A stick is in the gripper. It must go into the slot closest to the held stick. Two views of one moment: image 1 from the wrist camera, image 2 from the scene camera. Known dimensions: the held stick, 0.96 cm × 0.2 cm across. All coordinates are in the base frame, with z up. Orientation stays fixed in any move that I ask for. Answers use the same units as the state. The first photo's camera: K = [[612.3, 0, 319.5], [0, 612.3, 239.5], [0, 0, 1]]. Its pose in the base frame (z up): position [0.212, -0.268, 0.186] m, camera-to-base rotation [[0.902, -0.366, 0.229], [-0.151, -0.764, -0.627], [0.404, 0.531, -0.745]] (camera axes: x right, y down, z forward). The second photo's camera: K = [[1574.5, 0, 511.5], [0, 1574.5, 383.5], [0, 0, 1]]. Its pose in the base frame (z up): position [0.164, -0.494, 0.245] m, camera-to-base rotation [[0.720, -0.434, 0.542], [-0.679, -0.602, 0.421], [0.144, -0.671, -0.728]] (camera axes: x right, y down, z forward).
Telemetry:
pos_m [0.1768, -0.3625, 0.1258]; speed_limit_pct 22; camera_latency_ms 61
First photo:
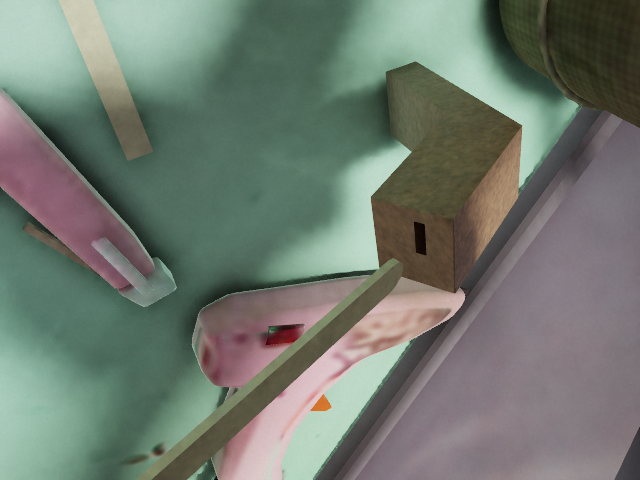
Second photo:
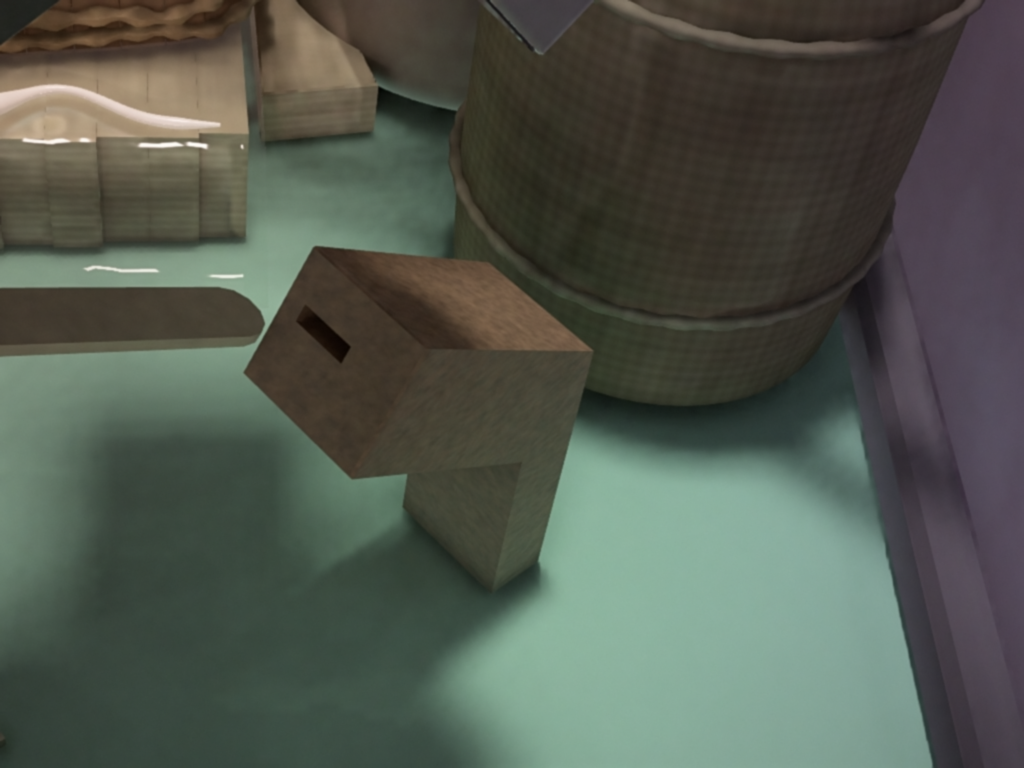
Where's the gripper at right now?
[0.1768, -0.3625, 0.1258]
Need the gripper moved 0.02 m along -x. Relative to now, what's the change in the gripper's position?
[-0.0200, 0.0000, 0.0000]
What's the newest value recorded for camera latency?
61 ms
